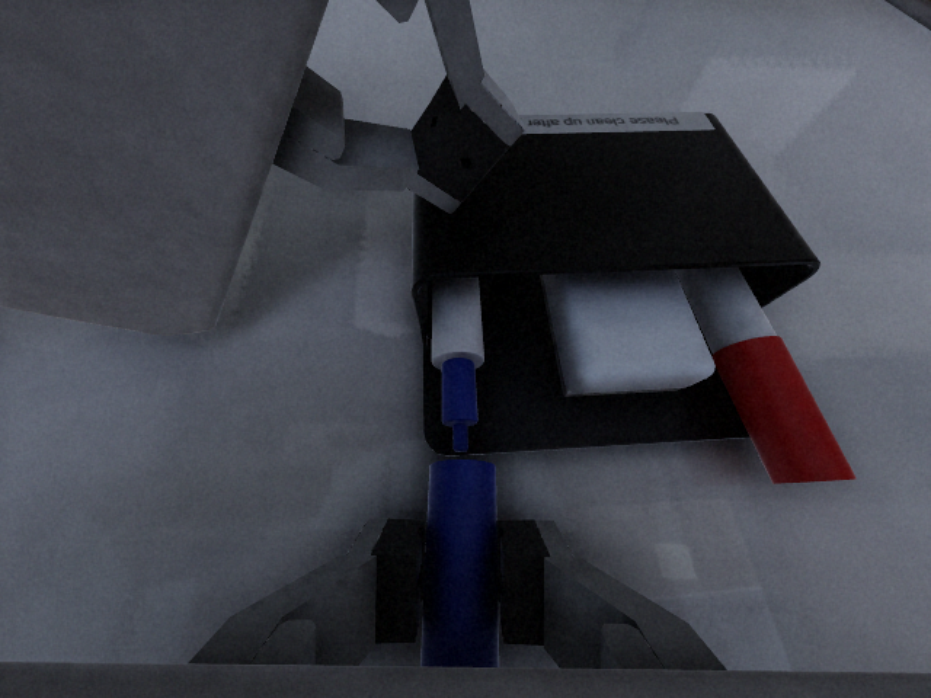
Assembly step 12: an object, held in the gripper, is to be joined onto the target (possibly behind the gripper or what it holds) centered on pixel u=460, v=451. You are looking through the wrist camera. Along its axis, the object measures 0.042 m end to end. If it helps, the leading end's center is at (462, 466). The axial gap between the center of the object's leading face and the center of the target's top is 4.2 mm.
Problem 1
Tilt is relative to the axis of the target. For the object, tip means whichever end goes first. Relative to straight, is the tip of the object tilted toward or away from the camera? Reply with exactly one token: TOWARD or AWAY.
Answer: AWAY
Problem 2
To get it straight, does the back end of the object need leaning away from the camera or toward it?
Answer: Away from the camera
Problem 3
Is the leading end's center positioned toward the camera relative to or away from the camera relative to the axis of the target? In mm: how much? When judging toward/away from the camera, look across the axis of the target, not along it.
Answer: Can't tell exactly from this view: somewhere between 4.0 mm toward and 10.0 mm away. I'd look again from closer, or from another side.
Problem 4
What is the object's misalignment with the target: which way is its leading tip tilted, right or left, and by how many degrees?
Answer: Right, 4 degrees
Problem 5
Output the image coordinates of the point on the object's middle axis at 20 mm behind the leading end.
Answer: (461, 550)
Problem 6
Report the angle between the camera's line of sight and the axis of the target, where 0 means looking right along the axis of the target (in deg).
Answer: 83
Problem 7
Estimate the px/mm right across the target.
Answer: 3.4
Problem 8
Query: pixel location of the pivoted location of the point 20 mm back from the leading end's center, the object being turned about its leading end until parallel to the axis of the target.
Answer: (466, 549)
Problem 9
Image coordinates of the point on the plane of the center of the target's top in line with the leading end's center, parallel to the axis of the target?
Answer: (462, 451)
